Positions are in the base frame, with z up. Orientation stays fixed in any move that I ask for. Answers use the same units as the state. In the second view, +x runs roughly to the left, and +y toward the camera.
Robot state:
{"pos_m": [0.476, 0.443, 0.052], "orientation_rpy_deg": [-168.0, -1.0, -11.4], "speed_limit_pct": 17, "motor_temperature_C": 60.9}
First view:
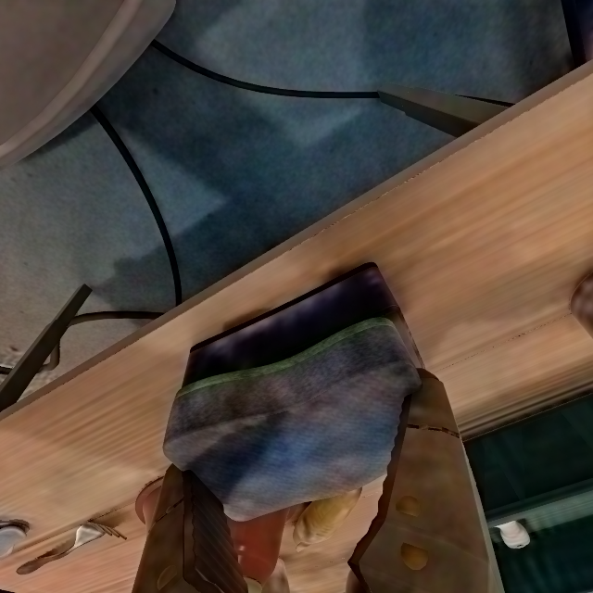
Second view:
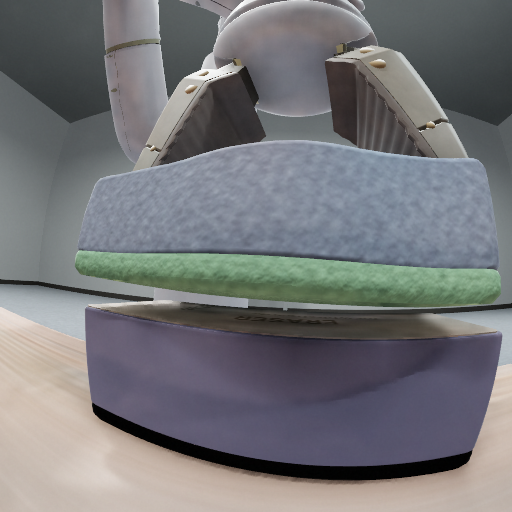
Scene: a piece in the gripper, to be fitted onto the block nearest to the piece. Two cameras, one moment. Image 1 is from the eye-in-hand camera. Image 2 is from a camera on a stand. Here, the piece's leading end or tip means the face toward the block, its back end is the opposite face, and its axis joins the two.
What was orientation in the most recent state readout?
[-168.0, -1.0, -11.4]
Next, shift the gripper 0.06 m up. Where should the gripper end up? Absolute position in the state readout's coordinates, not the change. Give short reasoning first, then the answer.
Now at [0.476, 0.443, 0.052]
Move by [0.000, 0.000, 0.060]
x: 0.476 + 0.000 = 0.476
y: 0.443 + 0.000 = 0.443
z: 0.052 + 0.060 = 0.112
Final answer: [0.476, 0.443, 0.112]
